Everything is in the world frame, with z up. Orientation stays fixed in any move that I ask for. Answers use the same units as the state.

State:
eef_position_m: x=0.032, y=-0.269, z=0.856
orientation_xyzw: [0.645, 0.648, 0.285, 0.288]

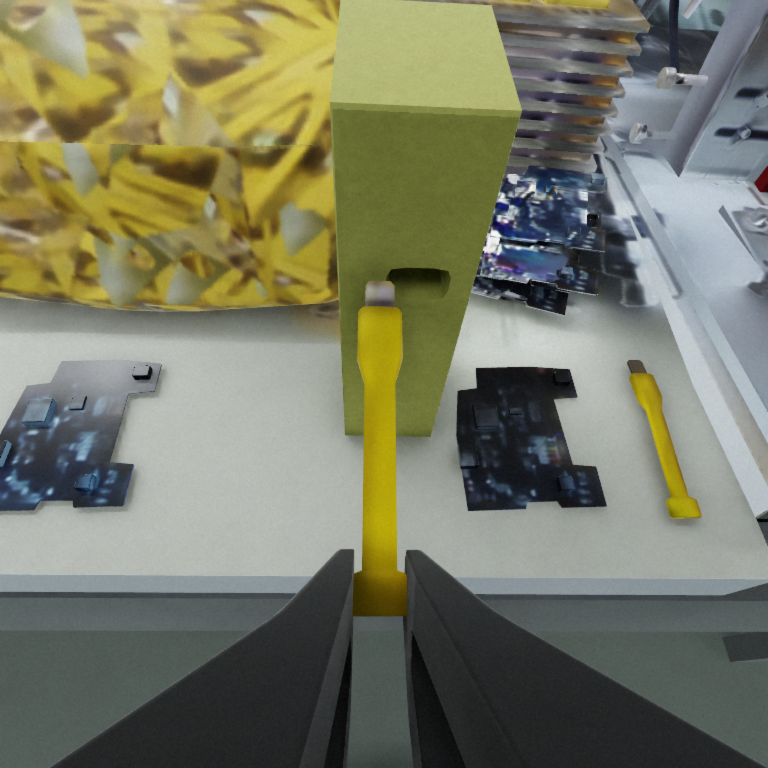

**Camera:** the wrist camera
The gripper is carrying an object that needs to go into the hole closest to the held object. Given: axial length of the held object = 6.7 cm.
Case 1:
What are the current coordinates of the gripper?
x=0.032, y=-0.269, z=0.856
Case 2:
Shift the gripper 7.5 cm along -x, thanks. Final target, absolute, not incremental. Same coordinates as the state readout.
x=-0.043, y=-0.269, z=0.856
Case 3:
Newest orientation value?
[0.645, 0.648, 0.285, 0.288]
